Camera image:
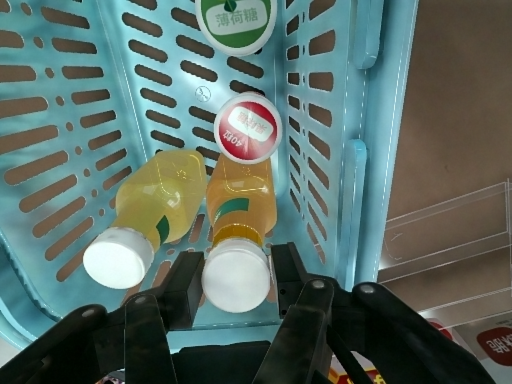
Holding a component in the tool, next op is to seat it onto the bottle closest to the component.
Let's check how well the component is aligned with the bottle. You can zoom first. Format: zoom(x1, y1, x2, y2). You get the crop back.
zoom(190, 200, 300, 310)
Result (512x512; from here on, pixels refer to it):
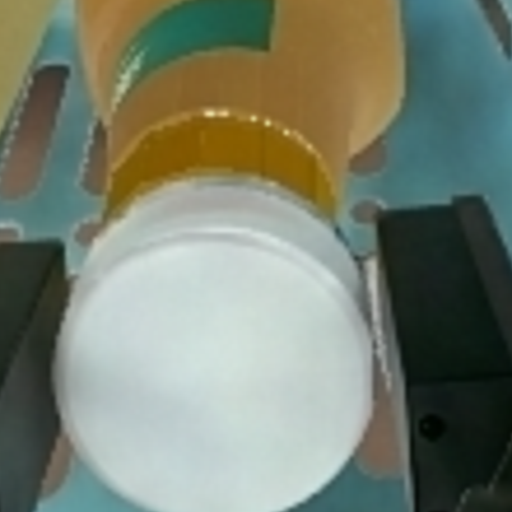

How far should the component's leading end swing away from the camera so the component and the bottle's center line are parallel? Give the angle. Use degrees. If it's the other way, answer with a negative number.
-15
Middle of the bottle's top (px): (215, 268)
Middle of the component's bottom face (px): (222, 316)
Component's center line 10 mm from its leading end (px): (218, 353)
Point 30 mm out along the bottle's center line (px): (195, 439)
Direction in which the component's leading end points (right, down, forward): [-0.02, -0.17, 0.98]
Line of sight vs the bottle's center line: 39°
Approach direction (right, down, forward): [0.01, -0.42, 0.91]
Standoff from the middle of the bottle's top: 7 mm
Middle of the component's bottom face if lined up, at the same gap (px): (211, 305)
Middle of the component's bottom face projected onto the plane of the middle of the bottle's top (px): (225, 279)
